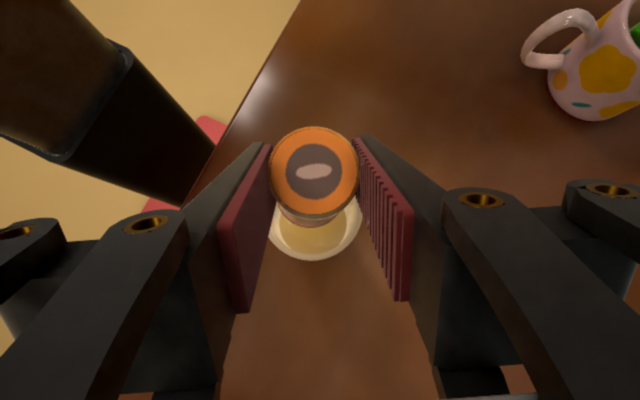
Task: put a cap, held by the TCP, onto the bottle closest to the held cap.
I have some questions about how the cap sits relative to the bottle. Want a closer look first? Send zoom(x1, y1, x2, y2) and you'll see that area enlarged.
zoom(240, 140, 400, 300)
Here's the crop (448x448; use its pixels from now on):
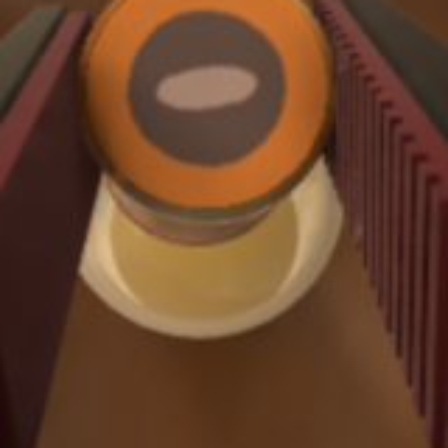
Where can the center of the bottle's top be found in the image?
[196, 143]
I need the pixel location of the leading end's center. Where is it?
[209, 105]
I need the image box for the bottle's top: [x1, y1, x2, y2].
[101, 52, 291, 238]
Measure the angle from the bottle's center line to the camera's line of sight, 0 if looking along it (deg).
12°
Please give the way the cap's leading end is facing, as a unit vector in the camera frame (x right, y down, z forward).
[0.00, 0.09, 1.00]
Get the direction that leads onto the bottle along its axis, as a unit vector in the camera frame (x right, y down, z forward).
[-0.01, 0.18, 0.98]
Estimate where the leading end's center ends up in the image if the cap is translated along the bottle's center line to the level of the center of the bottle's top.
[209, 153]
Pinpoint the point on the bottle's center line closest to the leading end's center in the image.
[192, 92]
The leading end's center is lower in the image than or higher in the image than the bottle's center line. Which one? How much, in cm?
lower, 0.2 cm
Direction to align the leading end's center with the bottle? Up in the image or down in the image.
up
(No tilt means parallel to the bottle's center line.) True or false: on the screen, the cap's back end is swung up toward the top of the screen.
False
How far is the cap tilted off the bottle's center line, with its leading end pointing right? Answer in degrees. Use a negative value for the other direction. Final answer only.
1
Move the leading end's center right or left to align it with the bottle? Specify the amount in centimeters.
left, 0.2 cm
